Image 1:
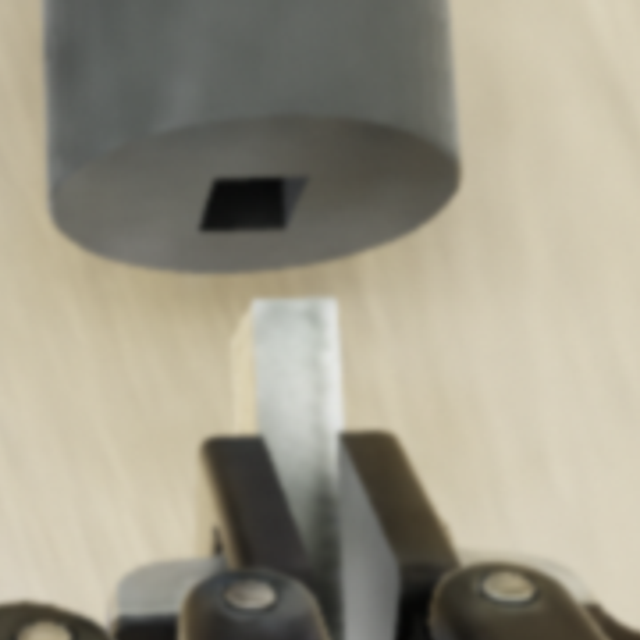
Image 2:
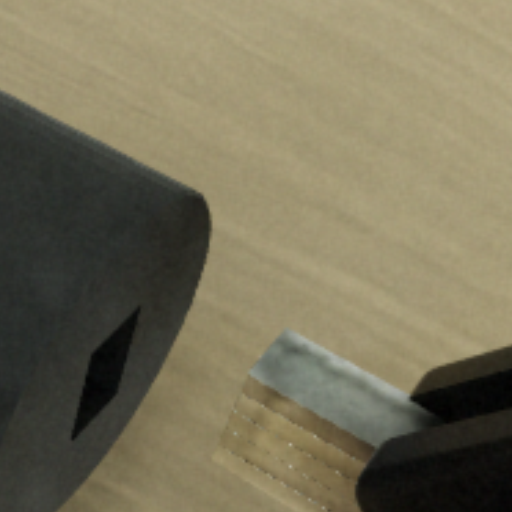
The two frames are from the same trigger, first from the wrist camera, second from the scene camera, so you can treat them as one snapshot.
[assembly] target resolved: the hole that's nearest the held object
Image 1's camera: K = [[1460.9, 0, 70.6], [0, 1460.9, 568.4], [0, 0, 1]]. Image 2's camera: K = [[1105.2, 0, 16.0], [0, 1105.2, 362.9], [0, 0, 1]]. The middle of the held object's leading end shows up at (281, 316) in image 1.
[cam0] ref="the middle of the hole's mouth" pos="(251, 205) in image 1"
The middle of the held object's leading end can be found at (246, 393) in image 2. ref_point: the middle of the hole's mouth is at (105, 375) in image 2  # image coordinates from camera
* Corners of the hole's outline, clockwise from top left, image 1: (214, 177), (309, 176), (285, 230), (198, 231)
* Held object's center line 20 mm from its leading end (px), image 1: (289, 479)
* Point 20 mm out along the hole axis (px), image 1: (258, 357)
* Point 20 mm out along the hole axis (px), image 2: (239, 456)
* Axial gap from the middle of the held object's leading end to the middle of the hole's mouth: 17.5 mm
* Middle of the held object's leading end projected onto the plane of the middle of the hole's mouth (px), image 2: (123, 323)
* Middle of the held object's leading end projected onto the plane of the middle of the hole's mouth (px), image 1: (274, 178)
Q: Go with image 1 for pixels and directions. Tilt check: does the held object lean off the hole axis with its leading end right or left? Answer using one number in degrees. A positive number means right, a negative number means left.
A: 0
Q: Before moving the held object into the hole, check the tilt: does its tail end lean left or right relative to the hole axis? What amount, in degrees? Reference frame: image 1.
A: 0°
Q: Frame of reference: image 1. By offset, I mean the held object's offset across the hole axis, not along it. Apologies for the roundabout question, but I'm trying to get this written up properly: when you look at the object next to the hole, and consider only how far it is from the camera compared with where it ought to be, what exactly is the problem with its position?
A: It's too close to the camera
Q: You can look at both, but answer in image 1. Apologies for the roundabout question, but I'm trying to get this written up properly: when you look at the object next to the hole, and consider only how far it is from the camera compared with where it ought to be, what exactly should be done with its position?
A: Move it farther from the camera
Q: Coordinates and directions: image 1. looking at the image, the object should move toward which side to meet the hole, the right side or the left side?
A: the left side
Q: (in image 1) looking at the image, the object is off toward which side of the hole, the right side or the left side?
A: the right side
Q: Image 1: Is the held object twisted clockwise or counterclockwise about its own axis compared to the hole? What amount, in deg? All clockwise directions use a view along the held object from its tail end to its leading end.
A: Clockwise, 1°
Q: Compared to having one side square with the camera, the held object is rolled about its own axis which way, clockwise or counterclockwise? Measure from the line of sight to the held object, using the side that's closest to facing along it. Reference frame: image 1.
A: Clockwise
